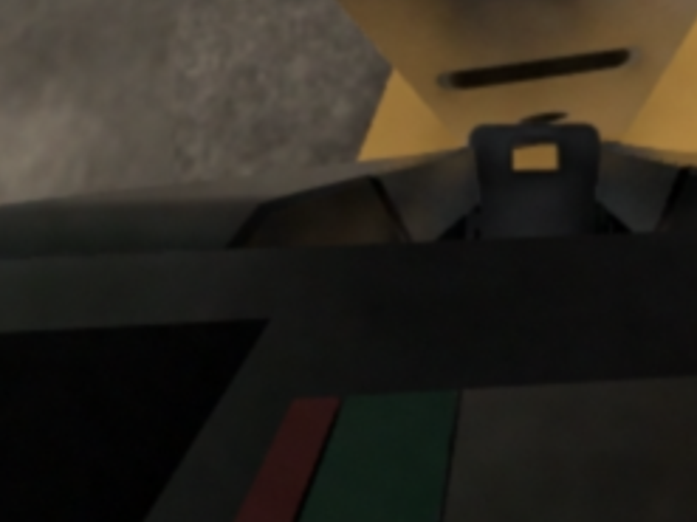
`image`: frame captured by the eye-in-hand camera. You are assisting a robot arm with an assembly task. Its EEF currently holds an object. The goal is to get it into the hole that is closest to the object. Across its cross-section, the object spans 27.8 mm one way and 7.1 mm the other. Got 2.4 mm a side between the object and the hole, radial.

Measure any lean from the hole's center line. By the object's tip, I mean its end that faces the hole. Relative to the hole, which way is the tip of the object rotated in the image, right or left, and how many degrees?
Right, 6 degrees

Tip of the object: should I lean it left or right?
Left.

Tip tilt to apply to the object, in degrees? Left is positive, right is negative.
+6°

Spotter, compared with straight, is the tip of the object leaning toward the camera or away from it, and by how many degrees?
Toward the camera, 2°

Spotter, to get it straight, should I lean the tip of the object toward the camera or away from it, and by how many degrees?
Away from the camera, 2°

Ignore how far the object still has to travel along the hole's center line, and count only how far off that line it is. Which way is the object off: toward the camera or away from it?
Away from the camera, 8 mm.

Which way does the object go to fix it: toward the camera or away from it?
Toward the camera, 8 mm.

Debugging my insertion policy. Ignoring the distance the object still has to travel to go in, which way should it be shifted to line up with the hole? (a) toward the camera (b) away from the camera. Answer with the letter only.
a

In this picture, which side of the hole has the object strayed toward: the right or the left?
It has strayed toward the left.

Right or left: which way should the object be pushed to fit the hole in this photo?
It should be pushed to the right.
